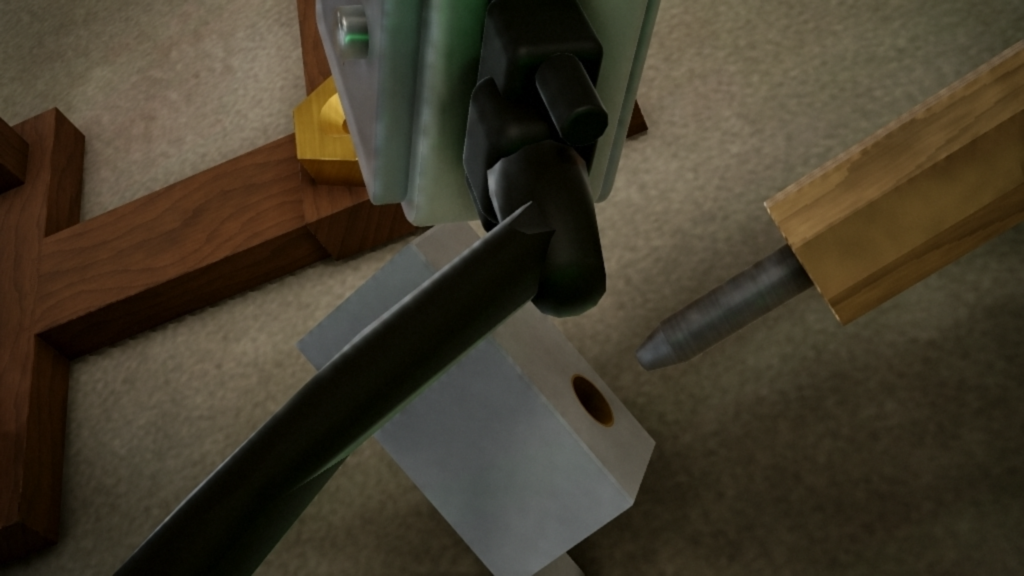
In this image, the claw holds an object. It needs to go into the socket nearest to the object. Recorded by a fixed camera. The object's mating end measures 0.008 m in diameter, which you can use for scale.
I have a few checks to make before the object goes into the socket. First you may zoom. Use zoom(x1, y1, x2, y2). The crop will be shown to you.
zoom(490, 210, 740, 460)
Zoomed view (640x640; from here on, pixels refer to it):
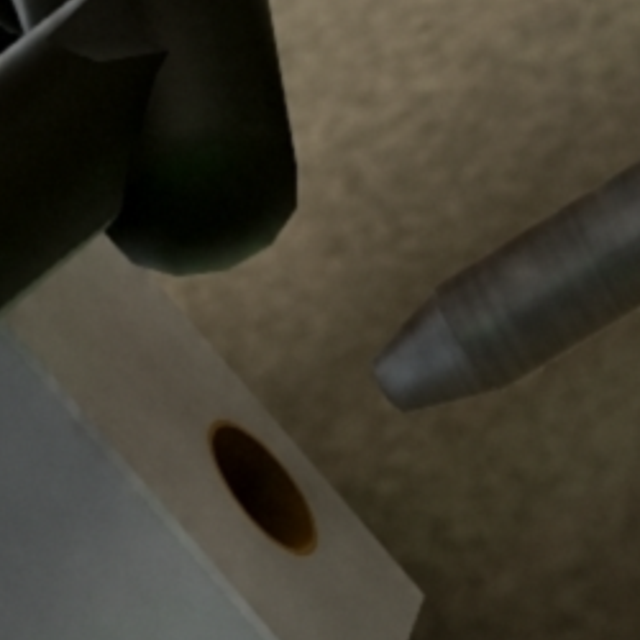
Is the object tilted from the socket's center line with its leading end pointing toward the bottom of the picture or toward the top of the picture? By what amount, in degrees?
6° up
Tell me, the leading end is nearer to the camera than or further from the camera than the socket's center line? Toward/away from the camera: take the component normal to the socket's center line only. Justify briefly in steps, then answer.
Leading end at [385, 388], socket at [263, 487]
Gap along the axis ≈ 13.2 mm
Pushed straight in, it lands at [234, 502]
Its miss has a component of 32.2 px nearer to the camera
Scale that way ≈ 5.65 px/mm
Offset = 32.2 / 5.65 = 5.7 mm
Answer: Nearer
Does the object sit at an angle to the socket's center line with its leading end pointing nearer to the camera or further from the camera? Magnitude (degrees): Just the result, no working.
9° nearer
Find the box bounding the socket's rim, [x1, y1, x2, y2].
[212, 426, 312, 549]
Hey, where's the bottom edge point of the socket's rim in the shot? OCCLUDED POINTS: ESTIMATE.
[308, 547]
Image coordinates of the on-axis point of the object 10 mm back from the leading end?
[518, 308]
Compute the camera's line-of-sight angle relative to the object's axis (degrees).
80
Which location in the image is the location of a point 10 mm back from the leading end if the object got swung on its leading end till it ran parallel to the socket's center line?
[505, 298]
